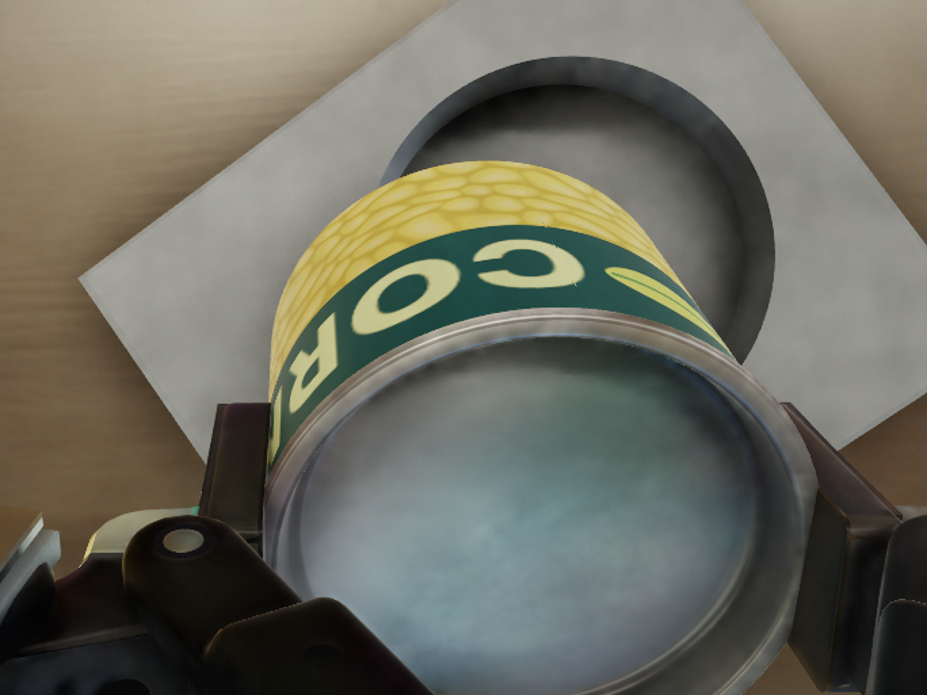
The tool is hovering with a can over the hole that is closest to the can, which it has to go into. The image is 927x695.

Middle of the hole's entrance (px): [564, 257]
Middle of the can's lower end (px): [473, 354]
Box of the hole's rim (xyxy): [364, 57, 774, 458]
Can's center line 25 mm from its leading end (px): [496, 435]
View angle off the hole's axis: 5.0°
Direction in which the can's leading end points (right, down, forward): [0.00, -0.44, 0.90]
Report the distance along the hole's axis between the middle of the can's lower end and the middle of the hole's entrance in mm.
Hard to tell when looking along the axis: about 0 to 19 mm. A side view would settle it.
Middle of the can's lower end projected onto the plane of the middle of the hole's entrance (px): [474, 352]
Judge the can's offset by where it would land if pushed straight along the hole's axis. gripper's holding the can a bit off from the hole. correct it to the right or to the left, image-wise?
to the right
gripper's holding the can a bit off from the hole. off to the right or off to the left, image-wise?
to the left
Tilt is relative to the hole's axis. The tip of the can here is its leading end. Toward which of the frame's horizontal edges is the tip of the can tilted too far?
Toward the top edge
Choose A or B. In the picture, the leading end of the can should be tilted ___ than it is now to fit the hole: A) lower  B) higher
A
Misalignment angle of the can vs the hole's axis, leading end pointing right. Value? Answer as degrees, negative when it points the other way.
-7.5
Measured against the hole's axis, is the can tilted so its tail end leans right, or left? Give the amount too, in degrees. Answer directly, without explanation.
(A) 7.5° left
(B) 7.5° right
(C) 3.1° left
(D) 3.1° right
B
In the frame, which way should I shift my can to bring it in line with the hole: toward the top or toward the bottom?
top
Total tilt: 26.5°
